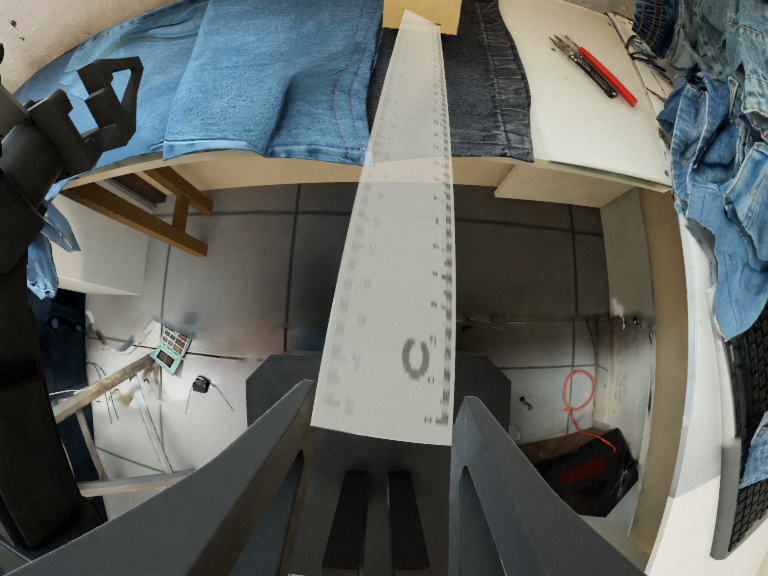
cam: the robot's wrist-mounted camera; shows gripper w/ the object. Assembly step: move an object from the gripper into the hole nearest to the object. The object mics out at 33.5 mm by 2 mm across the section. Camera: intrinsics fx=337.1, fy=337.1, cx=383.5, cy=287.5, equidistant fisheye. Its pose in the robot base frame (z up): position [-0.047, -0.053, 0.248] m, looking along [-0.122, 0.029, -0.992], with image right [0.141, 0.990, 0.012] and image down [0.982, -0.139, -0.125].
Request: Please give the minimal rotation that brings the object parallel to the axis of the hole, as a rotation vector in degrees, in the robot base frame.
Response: [-2, -5, 1]

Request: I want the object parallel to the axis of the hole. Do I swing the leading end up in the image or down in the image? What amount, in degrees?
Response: 5 degrees down

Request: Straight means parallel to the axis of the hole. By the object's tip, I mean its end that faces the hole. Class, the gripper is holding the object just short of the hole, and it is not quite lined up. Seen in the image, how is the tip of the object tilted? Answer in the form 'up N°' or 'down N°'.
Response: up 5°
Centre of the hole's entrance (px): (421, 23)
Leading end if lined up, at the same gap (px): (421, 24)
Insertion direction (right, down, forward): [0.07, -0.81, 0.59]
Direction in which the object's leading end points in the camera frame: [0.10, -0.86, 0.51]

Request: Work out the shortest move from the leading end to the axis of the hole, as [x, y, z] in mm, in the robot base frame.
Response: [2.9, -0.6, -5.3]
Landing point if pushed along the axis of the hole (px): (421, 17)
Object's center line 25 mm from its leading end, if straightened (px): (422, 22)
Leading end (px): (422, 18)
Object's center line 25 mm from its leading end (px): (421, 24)

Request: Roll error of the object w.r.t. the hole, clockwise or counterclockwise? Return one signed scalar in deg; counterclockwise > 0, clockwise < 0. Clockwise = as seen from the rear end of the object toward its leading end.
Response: -23

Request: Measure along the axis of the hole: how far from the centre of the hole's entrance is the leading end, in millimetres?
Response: Hard to tell from nearly end-on: about 2 to 36 mm. A look from the side would help.

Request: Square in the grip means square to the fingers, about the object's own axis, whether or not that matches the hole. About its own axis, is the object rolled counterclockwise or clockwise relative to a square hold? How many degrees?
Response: 24 degrees clockwise

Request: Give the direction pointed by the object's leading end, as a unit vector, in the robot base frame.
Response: [-0.89, 0.24, -0.39]

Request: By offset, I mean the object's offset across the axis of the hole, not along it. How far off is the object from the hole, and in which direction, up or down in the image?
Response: 6.1 mm up
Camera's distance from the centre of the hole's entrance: 33.3 cm

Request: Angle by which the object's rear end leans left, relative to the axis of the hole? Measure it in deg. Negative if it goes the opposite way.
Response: 2

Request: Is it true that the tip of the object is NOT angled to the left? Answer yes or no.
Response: yes
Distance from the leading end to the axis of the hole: 6.1 mm
